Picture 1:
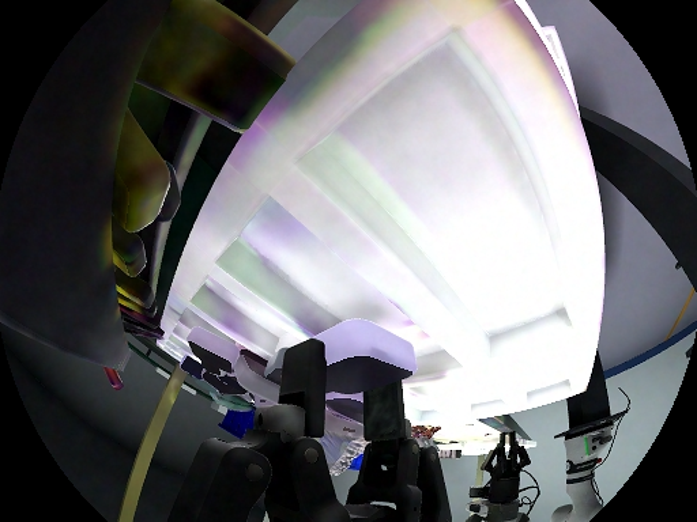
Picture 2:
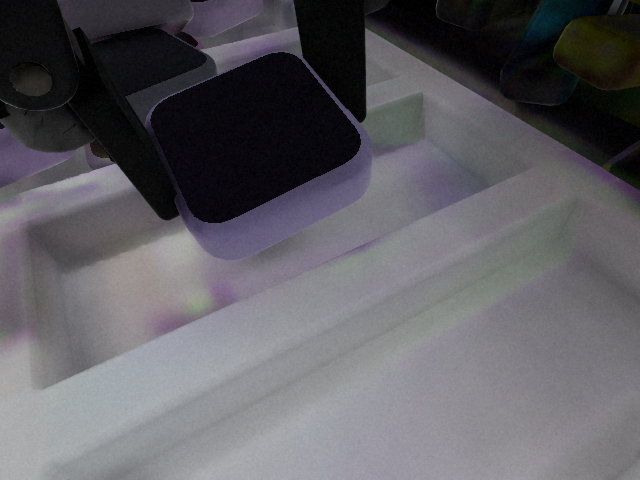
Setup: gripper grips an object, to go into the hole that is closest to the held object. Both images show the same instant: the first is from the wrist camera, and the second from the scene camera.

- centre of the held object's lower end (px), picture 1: (351, 348)

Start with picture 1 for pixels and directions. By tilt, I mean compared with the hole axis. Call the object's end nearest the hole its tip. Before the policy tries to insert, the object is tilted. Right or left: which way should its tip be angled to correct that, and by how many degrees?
Right, 16 degrees

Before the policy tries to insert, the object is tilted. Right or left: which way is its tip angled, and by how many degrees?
Left, 16 degrees
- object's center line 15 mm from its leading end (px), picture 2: (251, 129)
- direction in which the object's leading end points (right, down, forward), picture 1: [-0.05, -0.70, 0.71]
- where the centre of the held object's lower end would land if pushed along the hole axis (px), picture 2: (267, 188)

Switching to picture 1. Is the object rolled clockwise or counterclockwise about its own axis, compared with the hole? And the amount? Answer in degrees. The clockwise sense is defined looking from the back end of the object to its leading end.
clockwise, 2°

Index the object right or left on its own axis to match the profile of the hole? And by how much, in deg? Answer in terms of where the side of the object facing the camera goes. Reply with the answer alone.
left, 2°
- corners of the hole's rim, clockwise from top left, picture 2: (23, 227), (424, 94), (536, 165), (36, 391)
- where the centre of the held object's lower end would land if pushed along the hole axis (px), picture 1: (355, 335)
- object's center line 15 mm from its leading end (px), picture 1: (353, 378)
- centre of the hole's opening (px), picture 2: (293, 194)
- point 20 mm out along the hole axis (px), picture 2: (286, 133)
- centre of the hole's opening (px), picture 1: (357, 328)

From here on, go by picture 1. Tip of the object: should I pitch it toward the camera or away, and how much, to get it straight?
Toward, 2°

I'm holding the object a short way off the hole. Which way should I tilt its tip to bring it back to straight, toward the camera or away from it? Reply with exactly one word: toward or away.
toward

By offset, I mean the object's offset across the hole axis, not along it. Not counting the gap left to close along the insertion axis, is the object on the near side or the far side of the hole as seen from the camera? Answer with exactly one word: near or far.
far

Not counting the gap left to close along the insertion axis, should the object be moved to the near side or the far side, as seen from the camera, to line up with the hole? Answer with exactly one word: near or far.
near
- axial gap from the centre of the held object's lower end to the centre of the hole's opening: 7.5 mm
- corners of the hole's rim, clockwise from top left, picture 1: (265, 192), (466, 368), (396, 380), (215, 260)

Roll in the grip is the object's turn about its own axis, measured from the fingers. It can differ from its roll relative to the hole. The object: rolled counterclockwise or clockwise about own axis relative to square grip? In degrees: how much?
clockwise, 1°
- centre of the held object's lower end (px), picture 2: (264, 167)
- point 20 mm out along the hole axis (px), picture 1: (347, 367)
